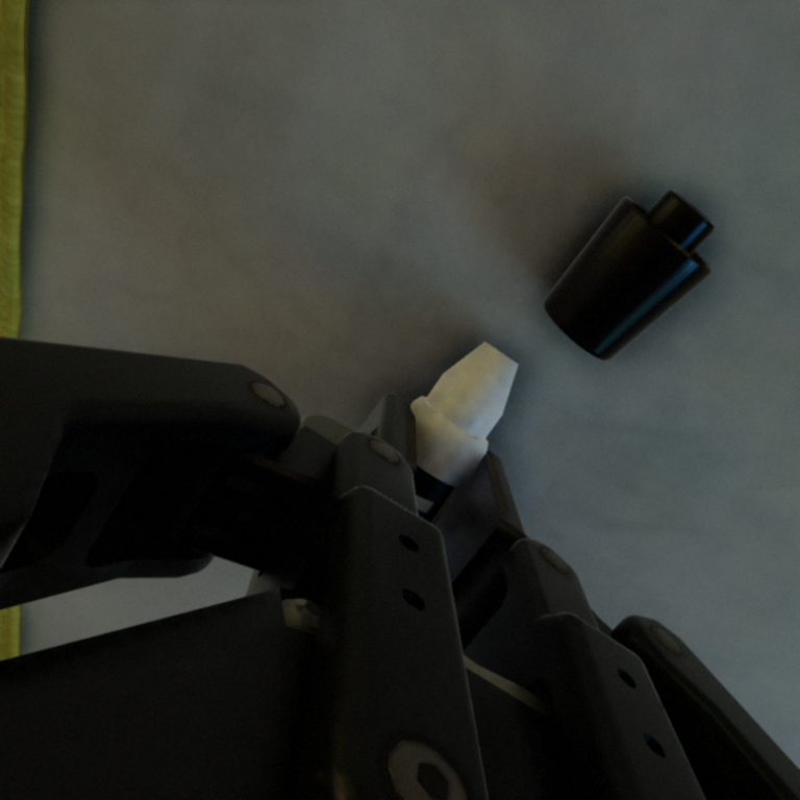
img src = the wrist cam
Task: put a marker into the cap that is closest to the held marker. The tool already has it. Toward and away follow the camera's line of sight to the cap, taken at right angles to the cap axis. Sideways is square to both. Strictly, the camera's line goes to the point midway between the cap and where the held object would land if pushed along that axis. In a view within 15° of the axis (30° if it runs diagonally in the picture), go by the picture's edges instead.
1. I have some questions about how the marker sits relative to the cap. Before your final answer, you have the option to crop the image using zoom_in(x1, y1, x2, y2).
zoom_in(360, 190, 730, 560)
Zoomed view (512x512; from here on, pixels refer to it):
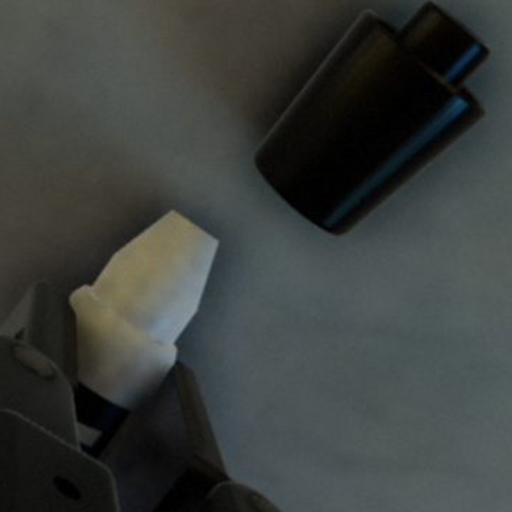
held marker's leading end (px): (195, 225)
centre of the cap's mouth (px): (299, 193)
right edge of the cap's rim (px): (341, 230)
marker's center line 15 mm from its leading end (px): (135, 310)
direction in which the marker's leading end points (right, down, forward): [0.56, -0.82, -0.14]
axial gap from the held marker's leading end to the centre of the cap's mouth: 14 mm
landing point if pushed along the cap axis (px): (260, 154)
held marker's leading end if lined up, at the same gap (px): (232, 264)
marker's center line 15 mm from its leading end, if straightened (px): (131, 295)
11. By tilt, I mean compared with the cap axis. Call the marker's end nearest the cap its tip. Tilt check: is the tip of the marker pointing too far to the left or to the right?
left
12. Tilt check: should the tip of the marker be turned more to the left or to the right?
right
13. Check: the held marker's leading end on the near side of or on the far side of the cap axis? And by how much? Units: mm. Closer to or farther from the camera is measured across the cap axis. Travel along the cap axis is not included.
2 mm to the far side
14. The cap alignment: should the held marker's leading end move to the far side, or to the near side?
near side
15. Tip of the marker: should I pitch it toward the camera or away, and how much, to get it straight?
Toward, 19°
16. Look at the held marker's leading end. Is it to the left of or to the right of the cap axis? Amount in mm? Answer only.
8 mm left
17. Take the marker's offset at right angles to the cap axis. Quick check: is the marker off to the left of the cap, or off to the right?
It's off to the left.
